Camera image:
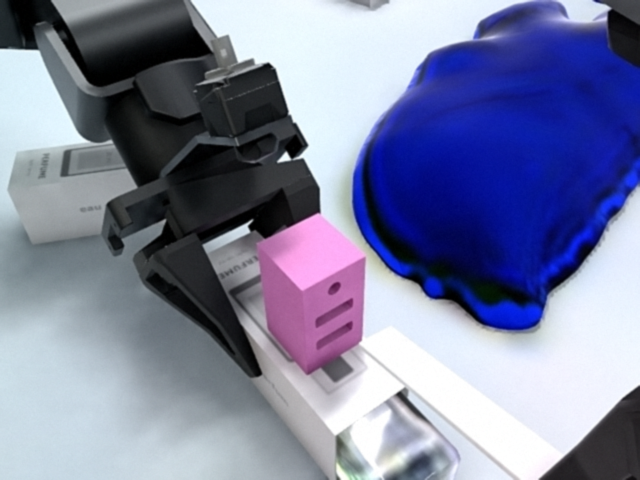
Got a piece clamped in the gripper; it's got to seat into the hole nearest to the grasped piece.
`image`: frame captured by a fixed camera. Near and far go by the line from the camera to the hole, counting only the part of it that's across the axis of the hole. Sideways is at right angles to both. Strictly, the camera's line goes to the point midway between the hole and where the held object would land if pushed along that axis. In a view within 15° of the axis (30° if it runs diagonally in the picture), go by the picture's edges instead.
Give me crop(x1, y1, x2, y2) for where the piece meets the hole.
crop(290, 230, 540, 480)
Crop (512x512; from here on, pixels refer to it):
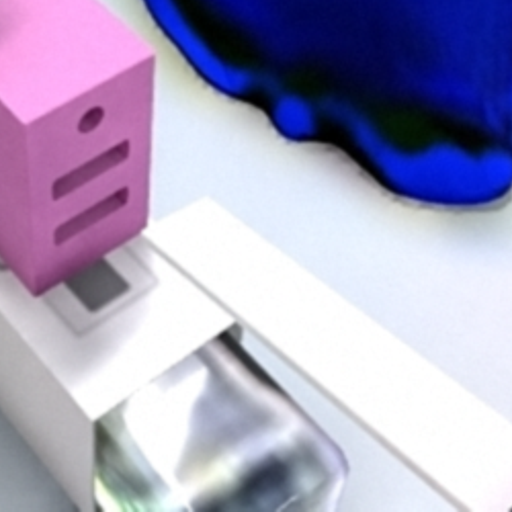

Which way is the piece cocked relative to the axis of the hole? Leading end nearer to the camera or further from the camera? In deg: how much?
17 degrees further

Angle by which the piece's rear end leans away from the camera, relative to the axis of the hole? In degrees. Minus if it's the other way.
-17
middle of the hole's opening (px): [91, 169]
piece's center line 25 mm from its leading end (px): [255, 283]
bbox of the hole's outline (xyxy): [51, 137, 129, 202]
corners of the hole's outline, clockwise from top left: [51, 182], [129, 137], [129, 157], [52, 202]
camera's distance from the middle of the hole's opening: 25.3 cm
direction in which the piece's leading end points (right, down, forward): [-0.50, -0.33, 0.80]
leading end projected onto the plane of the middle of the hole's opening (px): [111, 155]
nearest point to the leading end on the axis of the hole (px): [153, 234]
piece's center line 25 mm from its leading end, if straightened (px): [263, 307]
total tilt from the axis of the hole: 18 degrees
